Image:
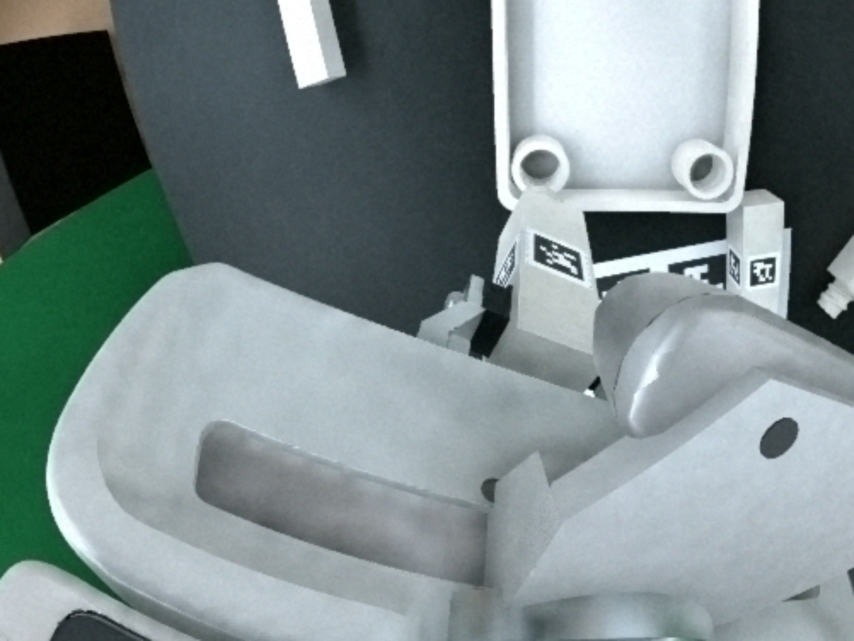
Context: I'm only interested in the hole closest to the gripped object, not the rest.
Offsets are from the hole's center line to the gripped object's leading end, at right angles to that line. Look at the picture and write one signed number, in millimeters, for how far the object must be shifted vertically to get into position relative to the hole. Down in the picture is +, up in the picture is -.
-12 mm
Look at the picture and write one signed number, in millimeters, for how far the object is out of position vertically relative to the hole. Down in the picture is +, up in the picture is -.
+12 mm
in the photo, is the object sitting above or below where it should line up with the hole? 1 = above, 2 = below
2
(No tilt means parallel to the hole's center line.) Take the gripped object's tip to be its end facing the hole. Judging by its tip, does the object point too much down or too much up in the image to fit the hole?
up
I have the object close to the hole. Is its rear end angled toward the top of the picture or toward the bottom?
Bottom
